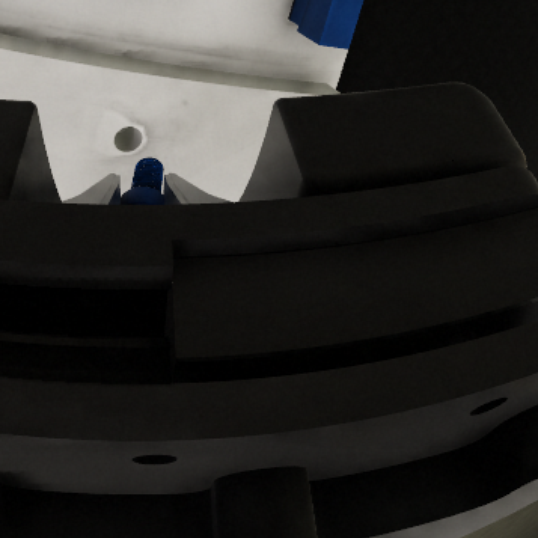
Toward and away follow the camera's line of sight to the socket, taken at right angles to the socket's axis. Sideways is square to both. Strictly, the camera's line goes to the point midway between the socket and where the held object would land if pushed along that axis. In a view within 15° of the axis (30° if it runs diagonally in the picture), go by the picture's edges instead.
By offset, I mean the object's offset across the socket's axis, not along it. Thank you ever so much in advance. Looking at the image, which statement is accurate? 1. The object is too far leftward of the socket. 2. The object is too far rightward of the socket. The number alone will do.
2

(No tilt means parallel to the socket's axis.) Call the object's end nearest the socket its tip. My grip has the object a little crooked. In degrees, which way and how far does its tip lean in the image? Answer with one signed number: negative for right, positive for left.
-17°

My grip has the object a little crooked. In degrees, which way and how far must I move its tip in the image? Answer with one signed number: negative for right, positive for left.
17°

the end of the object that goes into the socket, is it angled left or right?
right

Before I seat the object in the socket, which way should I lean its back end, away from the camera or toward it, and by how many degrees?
Away from the camera, by 8 degrees.

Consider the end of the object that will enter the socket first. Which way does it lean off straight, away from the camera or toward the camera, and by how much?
Away from the camera, 8°
